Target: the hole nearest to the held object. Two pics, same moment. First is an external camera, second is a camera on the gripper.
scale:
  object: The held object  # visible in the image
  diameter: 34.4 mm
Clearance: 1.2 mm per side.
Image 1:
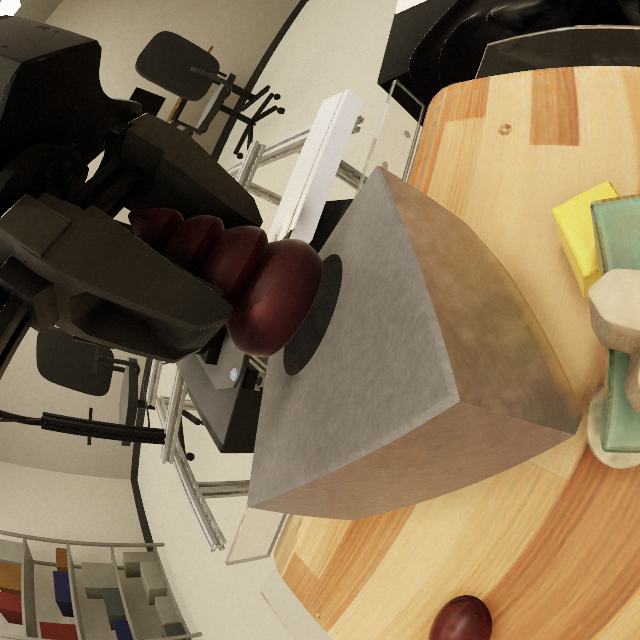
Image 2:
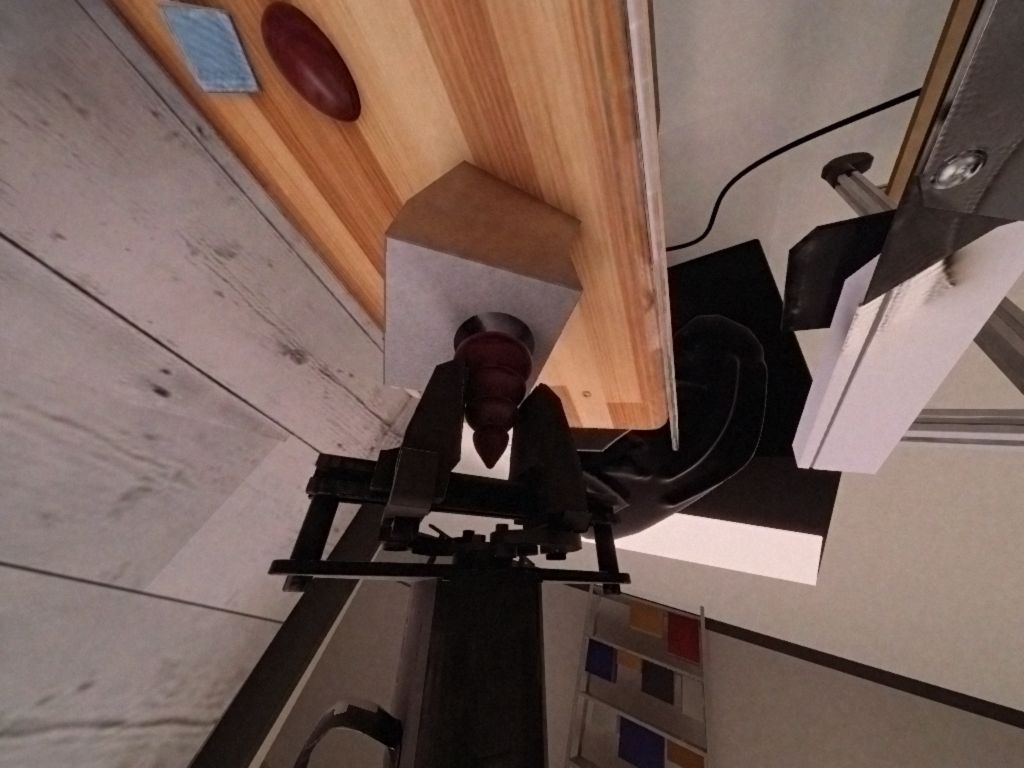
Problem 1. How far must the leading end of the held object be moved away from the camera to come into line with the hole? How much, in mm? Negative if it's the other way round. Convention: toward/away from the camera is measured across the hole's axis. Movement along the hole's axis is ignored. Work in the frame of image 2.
0.2

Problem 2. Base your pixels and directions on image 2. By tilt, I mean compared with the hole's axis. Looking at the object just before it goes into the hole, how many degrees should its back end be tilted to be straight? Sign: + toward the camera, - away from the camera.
+9°

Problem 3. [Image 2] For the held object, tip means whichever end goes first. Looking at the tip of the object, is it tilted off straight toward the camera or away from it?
Toward

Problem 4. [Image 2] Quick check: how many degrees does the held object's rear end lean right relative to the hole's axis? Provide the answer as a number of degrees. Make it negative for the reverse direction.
-1
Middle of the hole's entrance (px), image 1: x=309, y=313
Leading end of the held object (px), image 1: x=294, y=308
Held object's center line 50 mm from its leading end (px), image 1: x=136, y=218
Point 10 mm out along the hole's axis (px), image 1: x=277, y=300
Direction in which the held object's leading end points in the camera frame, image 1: [0.80, 0.46, 0.39]
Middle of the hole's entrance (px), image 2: x=494, y=346
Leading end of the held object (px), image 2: x=493, y=353
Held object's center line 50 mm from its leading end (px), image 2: x=490, y=461
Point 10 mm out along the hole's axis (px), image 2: x=494, y=361
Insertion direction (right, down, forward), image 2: [-0.03, -0.72, 0.69]
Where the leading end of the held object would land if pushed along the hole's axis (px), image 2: x=493, y=346
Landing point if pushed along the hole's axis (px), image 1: x=309, y=314
